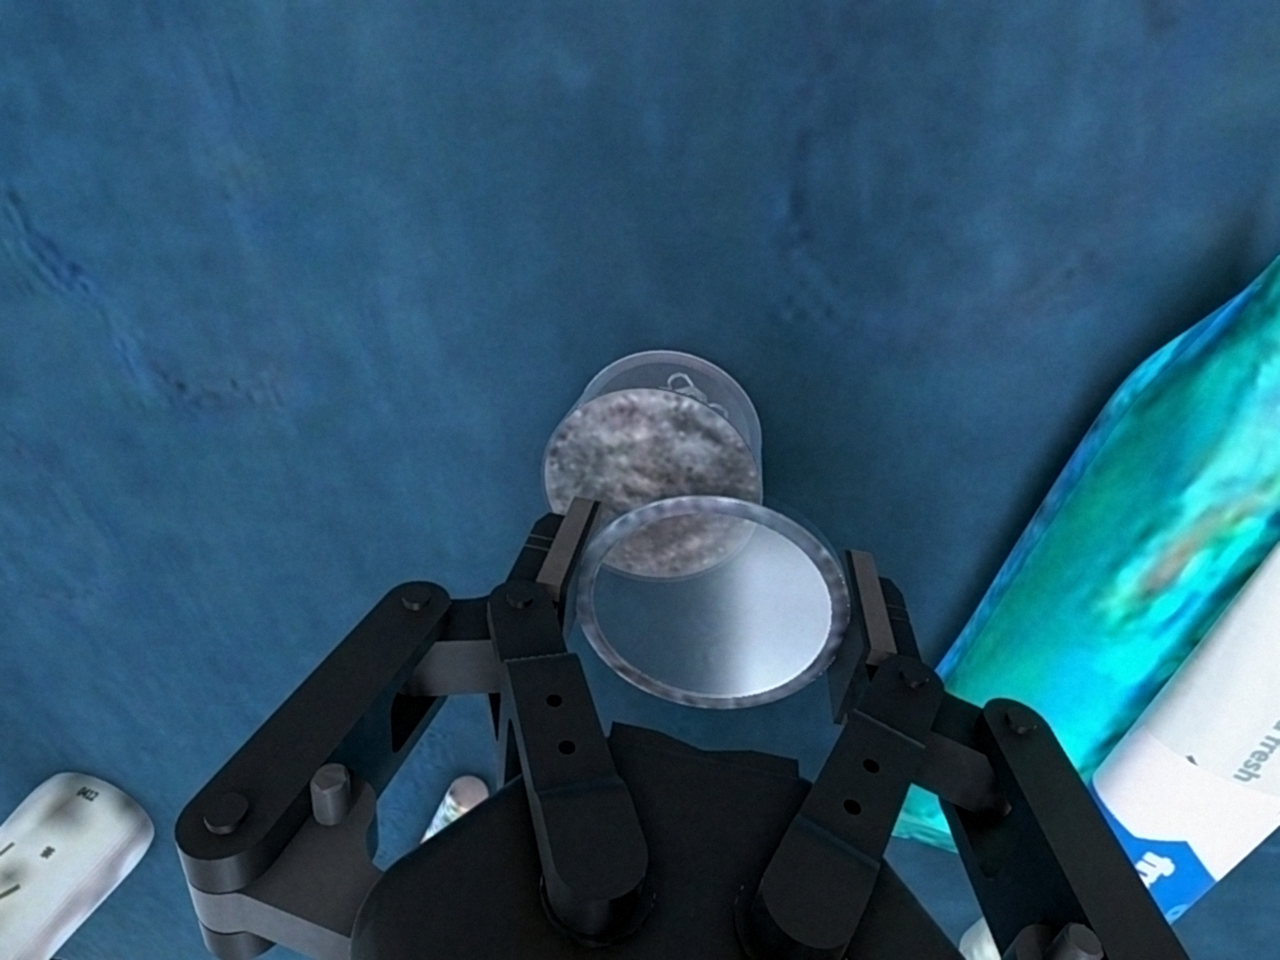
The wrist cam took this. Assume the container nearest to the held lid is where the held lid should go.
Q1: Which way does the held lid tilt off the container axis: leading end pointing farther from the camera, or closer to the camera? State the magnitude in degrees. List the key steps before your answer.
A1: If it were straight, the held lid would be seen about 39° from end-on
It's seen about 40° from end-on
Its rear end leans 40 - 39 = 1° farther from the camera, so its leading end points closer to the camera
=> closer, 1°
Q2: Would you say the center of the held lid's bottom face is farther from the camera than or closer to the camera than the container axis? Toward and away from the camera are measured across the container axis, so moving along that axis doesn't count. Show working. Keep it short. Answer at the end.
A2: Leading end at (710,595), container at (650,489)
Gap along the axis ≈ 30.2 mm
Pushed straight on, it lands at (720,523)
Its miss has a component of 16.5 px farther from the camera
Scale that way ≈ 3.21 px/mm
Offset = 16.5 / 3.21 = 5.1 mm
=> farther
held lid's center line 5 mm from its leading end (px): (708,609)
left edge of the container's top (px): (541,464)
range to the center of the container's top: 19.4 cm
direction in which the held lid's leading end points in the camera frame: [0.15, -0.51, 0.84]
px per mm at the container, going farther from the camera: 3.2
